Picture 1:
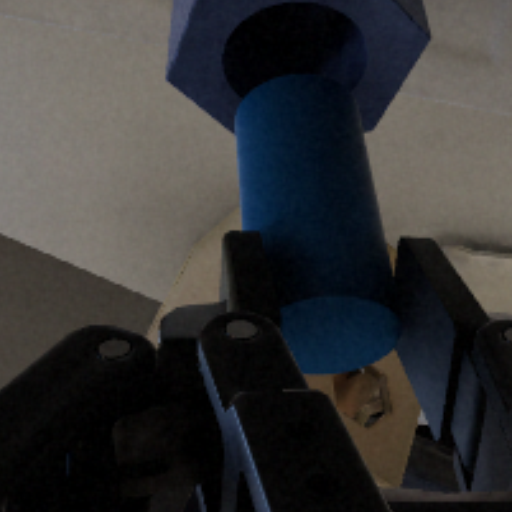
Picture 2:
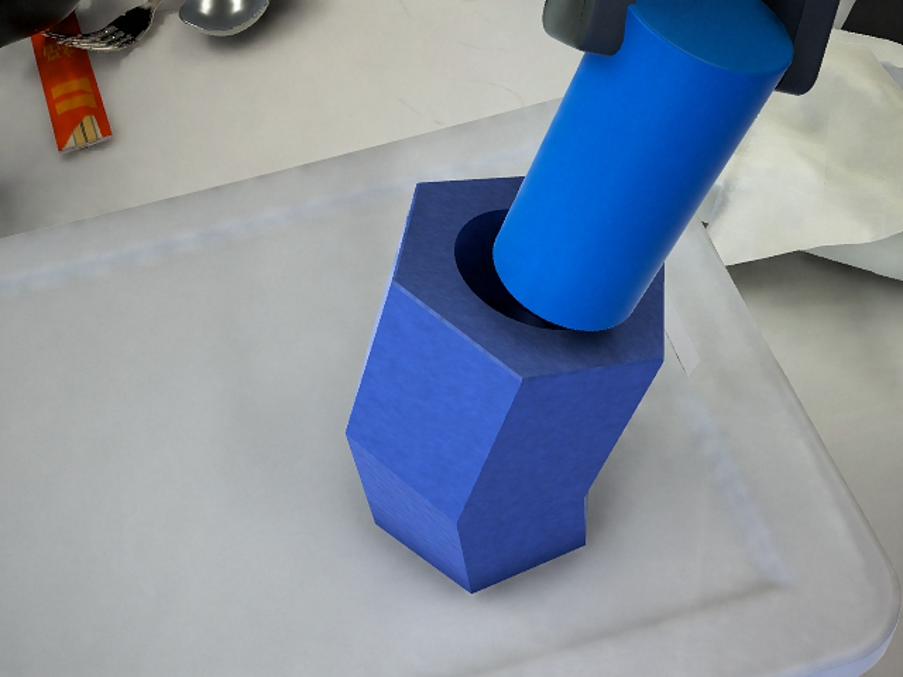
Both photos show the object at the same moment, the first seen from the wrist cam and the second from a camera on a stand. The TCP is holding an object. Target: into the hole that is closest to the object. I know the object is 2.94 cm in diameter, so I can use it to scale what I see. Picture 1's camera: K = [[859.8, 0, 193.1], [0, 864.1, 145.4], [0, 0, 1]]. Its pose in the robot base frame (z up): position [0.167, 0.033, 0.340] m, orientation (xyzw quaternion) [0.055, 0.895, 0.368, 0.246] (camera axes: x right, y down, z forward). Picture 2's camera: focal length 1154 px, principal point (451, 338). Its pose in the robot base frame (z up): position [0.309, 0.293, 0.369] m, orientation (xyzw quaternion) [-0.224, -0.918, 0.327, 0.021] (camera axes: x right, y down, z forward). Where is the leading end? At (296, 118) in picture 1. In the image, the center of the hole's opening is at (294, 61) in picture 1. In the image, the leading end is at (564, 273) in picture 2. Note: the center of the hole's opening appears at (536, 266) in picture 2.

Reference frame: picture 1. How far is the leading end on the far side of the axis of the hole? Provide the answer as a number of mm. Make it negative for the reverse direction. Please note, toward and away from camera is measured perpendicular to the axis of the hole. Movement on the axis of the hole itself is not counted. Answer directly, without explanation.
10.3
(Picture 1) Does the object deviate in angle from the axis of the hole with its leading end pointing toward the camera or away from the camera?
toward
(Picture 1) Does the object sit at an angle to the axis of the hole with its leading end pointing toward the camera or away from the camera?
toward
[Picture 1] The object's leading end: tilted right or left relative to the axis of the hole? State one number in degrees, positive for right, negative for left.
-3
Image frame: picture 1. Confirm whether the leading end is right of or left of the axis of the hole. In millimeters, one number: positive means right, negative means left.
-0.5
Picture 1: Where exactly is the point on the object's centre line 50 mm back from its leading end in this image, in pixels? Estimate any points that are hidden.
(320, 298)
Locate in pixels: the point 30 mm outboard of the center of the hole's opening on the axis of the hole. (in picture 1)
(300, 153)
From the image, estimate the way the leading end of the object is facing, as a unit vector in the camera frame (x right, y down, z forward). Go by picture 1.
[-0.02, -0.73, 0.68]
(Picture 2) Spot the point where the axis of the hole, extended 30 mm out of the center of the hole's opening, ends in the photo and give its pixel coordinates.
(586, 150)
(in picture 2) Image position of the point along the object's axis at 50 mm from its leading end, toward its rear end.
(682, 60)
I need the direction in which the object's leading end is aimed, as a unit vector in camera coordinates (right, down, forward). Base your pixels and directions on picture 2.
[-0.31, 0.64, 0.70]
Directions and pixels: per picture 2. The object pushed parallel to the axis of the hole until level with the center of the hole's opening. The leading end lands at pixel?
(550, 304)
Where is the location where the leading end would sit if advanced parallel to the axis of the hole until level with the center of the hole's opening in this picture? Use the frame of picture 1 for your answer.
(294, 93)
